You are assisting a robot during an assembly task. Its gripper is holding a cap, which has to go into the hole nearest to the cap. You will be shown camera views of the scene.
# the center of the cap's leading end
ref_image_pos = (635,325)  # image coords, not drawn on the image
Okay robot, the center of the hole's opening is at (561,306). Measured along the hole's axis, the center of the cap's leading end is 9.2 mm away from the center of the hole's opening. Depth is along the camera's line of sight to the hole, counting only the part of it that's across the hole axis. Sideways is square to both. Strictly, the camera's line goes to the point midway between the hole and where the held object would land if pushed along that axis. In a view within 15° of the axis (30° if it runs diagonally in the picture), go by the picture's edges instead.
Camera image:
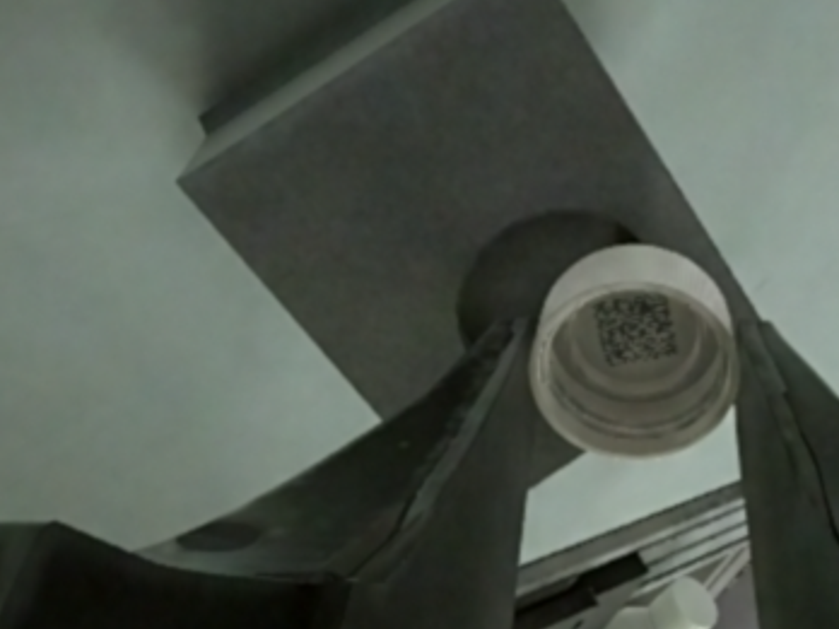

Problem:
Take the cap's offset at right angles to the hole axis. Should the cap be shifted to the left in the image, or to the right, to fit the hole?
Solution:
It should be shifted to the left.
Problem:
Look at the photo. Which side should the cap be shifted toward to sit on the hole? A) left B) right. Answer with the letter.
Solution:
A
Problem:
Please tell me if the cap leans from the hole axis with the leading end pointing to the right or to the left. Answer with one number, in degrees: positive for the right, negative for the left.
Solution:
15
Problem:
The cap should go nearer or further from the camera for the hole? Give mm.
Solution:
Nearer, 4 mm.
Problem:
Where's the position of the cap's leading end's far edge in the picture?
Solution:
(669,399)
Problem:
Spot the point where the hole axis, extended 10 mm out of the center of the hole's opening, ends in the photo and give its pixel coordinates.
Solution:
(571,333)
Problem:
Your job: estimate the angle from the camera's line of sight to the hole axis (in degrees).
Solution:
26
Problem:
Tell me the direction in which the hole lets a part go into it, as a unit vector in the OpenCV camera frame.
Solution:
[-0.22, -0.30, 0.93]
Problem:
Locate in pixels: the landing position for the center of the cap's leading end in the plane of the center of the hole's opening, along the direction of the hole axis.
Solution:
(622,302)
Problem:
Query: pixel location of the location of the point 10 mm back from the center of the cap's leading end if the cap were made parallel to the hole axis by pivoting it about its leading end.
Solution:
(651,354)
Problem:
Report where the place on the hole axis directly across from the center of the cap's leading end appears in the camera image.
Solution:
(571,331)
